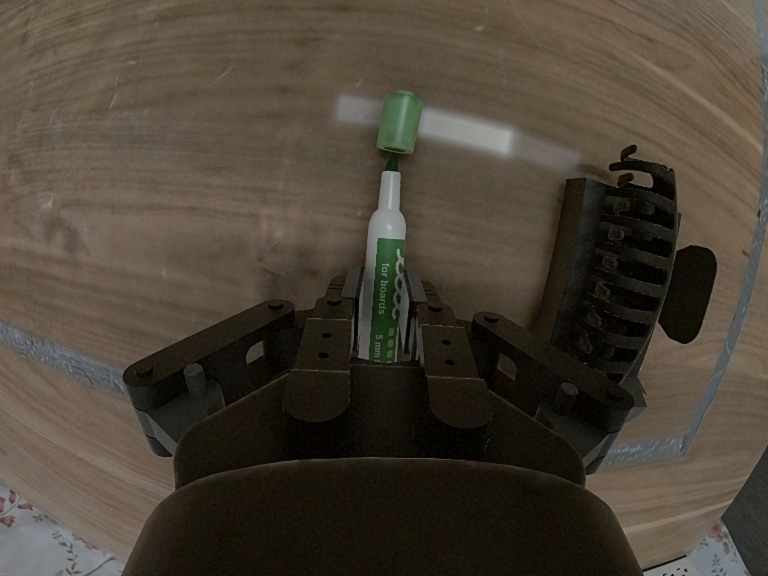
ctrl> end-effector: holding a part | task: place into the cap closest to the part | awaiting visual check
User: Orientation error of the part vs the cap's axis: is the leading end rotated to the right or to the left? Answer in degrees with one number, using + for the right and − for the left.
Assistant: -6
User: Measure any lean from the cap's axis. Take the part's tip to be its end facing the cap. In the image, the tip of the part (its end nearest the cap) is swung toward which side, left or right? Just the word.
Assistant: left
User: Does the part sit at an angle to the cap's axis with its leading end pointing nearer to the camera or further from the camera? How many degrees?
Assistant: 4 deg further
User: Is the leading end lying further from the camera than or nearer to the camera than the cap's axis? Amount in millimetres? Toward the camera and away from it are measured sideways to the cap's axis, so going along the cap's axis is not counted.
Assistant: Unclear from this view: somewhere between 2 mm nearer and 11 mm further. I'd look again from closer, or from another side.
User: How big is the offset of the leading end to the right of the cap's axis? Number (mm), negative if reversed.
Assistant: 1
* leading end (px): (394, 157)
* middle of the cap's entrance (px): (394, 149)
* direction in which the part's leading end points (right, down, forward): [0.07, -0.98, -0.17]
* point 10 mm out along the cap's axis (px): (390, 172)
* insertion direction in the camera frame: [0.18, -0.96, -0.23]
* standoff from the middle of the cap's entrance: 3 mm
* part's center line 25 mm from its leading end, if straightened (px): (384, 213)
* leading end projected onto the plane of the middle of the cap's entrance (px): (395, 150)
